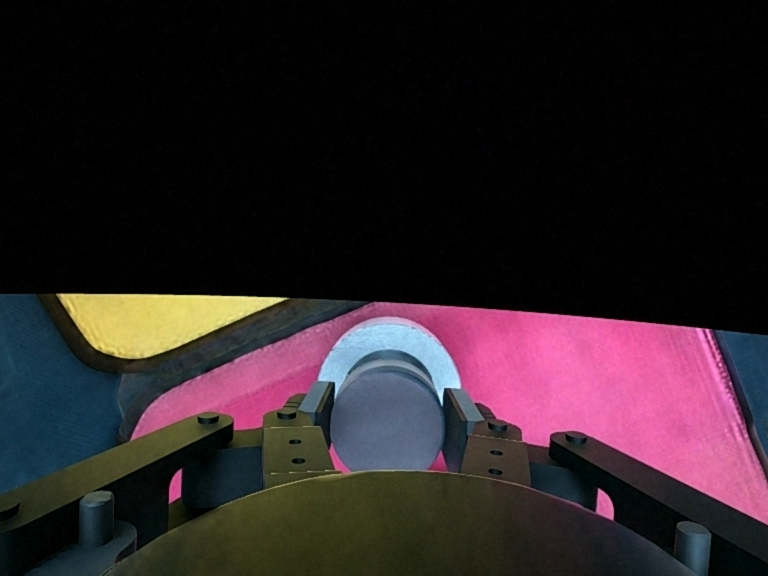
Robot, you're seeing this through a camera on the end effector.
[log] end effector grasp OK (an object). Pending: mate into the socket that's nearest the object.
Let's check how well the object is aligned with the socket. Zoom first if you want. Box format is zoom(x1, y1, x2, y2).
zoom(290, 310, 480, 500)
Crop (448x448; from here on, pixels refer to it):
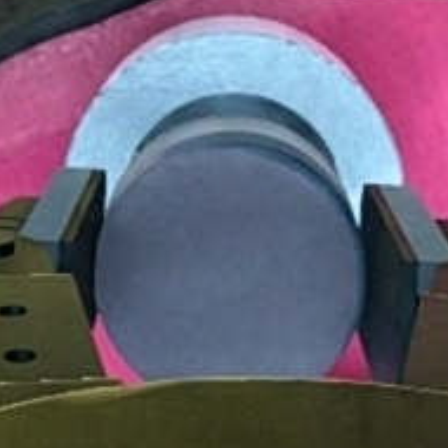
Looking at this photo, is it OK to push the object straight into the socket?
No. Shift the object 0.6 mm right and 2.6 mm down in the image. Then guide it straight in.
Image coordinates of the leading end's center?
(229, 238)
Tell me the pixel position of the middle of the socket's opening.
(232, 202)
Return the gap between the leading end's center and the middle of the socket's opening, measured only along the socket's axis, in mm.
30.6 mm
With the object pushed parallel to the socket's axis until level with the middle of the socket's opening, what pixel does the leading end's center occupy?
(229, 188)
